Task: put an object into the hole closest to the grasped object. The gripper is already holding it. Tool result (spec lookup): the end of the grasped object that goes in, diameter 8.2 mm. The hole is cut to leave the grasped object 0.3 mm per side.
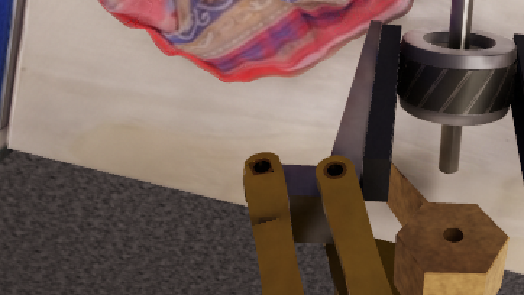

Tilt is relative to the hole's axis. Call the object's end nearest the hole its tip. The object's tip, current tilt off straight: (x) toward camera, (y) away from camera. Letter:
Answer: x
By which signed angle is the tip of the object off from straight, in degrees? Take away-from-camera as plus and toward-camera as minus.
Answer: -7°
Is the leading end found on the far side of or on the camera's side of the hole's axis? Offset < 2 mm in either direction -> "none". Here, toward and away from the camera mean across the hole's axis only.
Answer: none
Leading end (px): [448, 169]
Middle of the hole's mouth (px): [453, 235]
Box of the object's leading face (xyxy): [438, 164, 458, 174]
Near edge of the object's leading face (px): [447, 174]
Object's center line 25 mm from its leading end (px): [453, 112]
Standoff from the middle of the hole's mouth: 35 mm
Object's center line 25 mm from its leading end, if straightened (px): [453, 116]
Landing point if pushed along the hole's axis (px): [441, 235]
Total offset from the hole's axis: 5 mm
